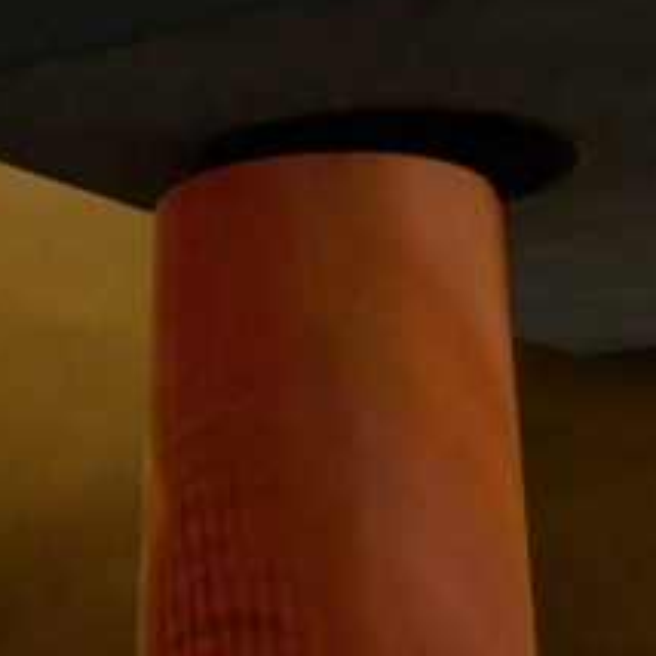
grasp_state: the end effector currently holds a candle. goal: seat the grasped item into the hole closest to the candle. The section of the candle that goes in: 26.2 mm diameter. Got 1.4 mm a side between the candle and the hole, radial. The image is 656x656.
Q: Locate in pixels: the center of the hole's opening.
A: (385, 169)
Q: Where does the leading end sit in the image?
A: (326, 206)
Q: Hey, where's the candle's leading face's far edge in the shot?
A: (330, 252)
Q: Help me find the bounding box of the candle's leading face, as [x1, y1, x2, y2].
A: [152, 150, 499, 252]
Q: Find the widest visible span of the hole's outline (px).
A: 389
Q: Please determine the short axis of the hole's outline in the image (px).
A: 103
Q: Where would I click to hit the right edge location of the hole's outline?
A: (579, 162)
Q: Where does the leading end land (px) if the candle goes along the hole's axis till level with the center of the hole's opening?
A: (326, 180)
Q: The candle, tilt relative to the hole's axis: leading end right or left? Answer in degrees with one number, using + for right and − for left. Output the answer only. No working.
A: -1
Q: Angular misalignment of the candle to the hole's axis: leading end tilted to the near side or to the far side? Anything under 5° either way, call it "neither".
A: neither
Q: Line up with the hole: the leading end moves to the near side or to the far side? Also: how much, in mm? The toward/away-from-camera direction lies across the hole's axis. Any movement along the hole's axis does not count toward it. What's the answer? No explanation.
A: 2.7 mm to the near side
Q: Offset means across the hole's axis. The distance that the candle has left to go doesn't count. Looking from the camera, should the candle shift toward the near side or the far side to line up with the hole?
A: Near side
